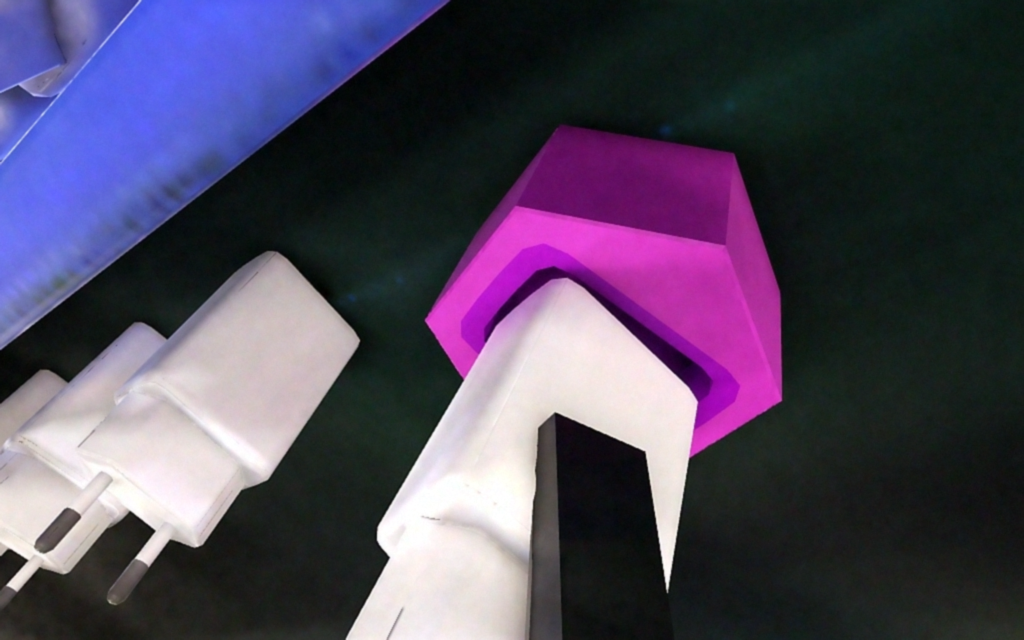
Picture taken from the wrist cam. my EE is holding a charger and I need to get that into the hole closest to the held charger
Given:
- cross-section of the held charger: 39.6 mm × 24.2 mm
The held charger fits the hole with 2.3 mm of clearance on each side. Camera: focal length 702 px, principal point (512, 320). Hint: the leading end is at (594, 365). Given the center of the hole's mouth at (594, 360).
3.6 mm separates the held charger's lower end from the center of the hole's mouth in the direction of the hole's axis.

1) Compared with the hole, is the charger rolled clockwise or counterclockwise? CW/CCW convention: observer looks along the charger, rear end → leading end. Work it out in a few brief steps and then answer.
Across its leading end, its midline runs from (523, 299) to (662, 428)
Matched to the hole, that would run from (517, 305) to (670, 423)
So it's rolled about 6° clockwise
Answer: Clockwise
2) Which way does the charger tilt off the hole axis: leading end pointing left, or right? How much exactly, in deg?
Right, 3°
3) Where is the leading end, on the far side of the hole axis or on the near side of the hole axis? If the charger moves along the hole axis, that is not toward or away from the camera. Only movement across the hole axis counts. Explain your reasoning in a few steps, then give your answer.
Leading end at (594, 365), hole at (594, 360)
Gap along the axis ≈ 3.6 mm
Pushed straight in, it lands at (598, 353)
Its miss has a component of 7.1 px to the near side
Scale that way ≈ 3.58 px/mm
Offset = 7.1 / 3.58 = 2.0 mm
Answer: Near side
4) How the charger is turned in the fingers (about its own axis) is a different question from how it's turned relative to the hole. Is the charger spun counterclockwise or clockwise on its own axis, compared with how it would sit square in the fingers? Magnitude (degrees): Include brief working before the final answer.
Across its leading end, its midline runs from (523, 299) to (662, 428)
Square in the fingers, that would run from (515, 307) to (671, 422)
So it's rolled about 8° clockwise
Answer: Clockwise, 8°
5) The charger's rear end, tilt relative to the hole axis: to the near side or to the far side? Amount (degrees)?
Near side, 4°
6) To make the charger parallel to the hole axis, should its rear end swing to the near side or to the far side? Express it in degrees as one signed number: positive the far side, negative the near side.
4
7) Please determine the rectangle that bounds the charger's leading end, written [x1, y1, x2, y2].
[486, 264, 708, 452]
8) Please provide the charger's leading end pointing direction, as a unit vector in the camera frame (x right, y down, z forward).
[0.31, -0.55, 0.78]
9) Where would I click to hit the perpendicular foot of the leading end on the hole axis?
(591, 372)
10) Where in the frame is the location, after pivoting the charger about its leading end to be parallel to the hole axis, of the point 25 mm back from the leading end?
(568, 460)
